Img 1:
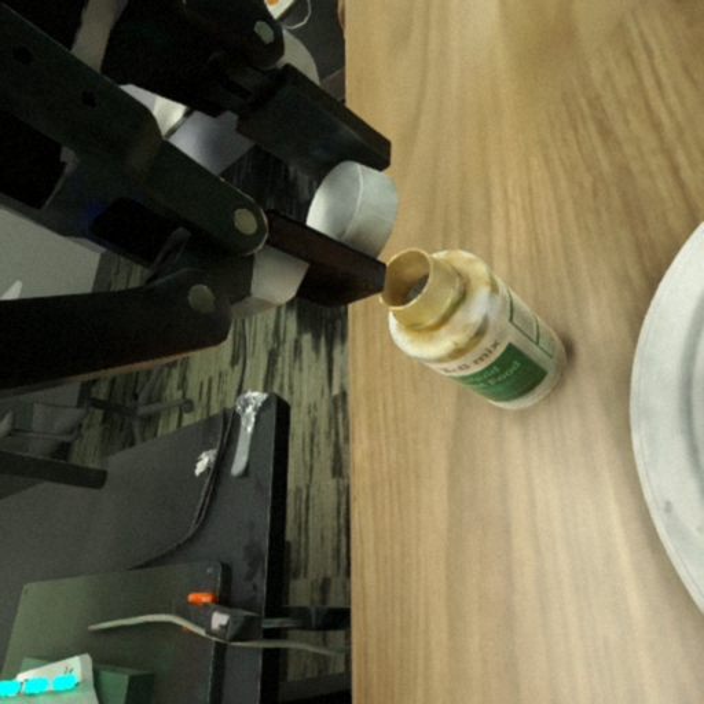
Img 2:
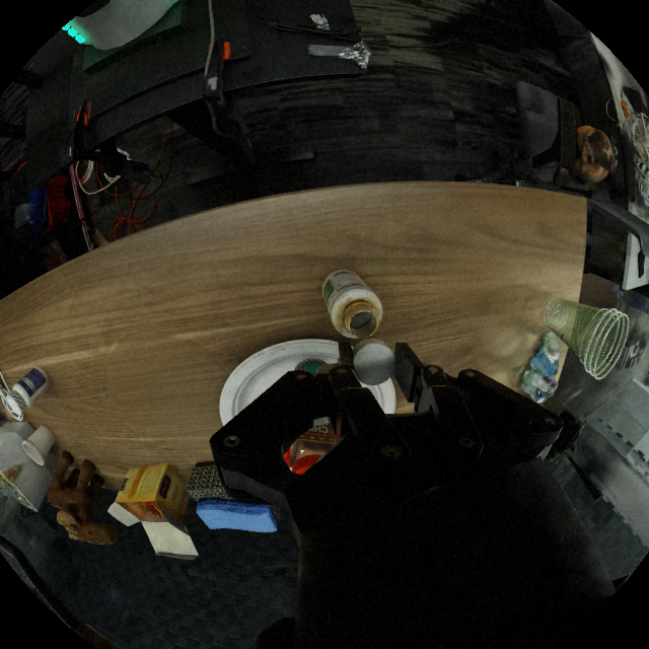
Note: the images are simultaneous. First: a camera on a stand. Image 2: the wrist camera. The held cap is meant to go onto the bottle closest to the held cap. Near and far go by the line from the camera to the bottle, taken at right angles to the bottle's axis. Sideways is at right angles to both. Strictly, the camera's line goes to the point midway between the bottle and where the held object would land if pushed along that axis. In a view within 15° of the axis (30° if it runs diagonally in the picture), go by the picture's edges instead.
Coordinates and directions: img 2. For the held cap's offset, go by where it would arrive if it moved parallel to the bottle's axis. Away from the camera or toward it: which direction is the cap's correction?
Toward the camera.
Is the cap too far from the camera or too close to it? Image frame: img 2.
Too far from the camera, by 8.1 mm.
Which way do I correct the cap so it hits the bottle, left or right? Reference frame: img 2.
right
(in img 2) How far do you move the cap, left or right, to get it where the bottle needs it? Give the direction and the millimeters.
6.9 mm right
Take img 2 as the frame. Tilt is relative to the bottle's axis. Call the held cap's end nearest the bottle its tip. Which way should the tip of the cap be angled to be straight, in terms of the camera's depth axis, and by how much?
Toward the camera, 14.8°
